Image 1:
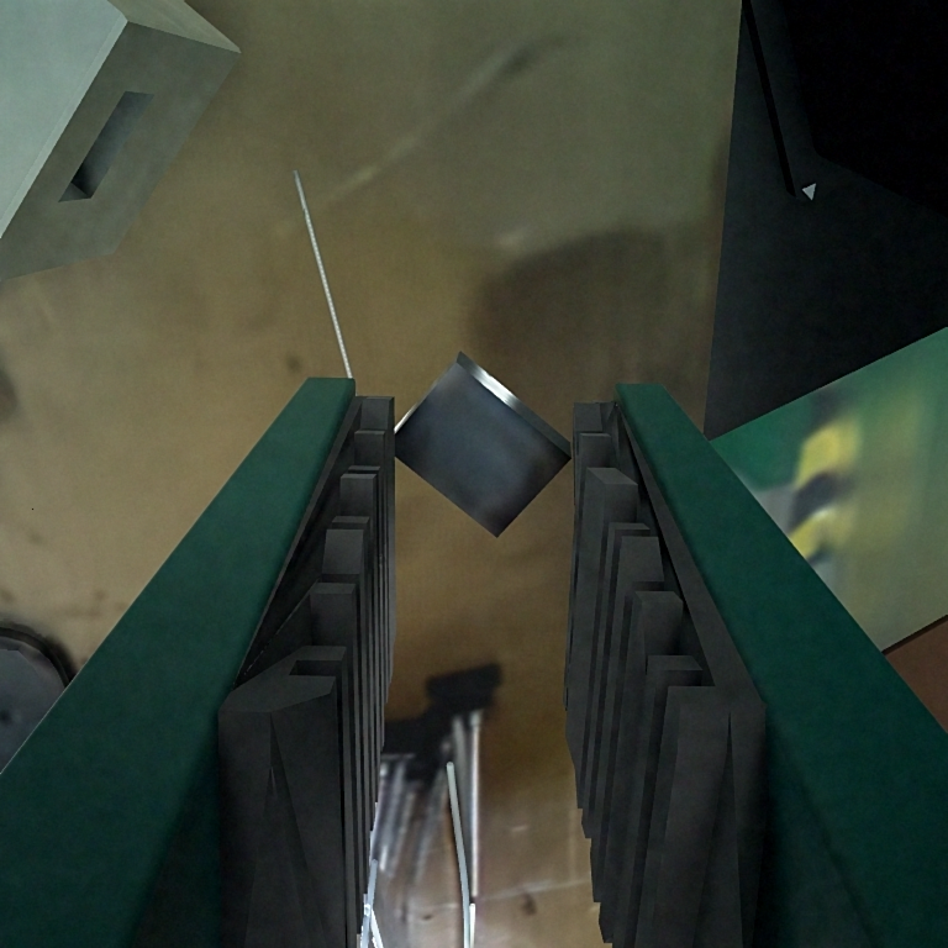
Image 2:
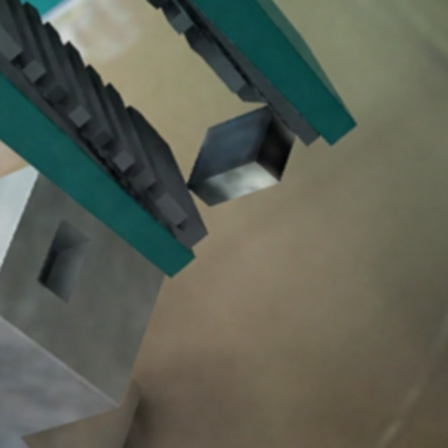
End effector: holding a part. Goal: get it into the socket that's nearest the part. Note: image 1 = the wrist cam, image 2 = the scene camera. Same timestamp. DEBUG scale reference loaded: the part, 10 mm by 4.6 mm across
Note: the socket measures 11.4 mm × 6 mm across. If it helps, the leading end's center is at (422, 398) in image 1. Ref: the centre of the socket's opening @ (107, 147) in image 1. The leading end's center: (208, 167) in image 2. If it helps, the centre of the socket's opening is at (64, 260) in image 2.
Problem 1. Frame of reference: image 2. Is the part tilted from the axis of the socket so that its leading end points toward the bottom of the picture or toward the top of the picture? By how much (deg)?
1 degree up

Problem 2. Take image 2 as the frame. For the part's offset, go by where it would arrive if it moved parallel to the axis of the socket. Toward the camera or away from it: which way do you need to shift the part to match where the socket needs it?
Away
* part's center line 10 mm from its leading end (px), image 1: (508, 469)
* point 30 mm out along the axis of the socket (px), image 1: (377, 363)
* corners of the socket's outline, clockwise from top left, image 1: (125, 90), (154, 94), (91, 198), (58, 202)
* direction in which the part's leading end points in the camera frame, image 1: [-0.77, -0.62, -0.17]
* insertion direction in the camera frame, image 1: [-0.78, -0.61, -0.15]
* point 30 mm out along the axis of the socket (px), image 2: (205, 206)
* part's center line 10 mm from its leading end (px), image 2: (262, 147)
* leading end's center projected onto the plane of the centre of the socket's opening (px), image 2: (43, 233)
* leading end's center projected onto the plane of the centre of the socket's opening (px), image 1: (89, 132)
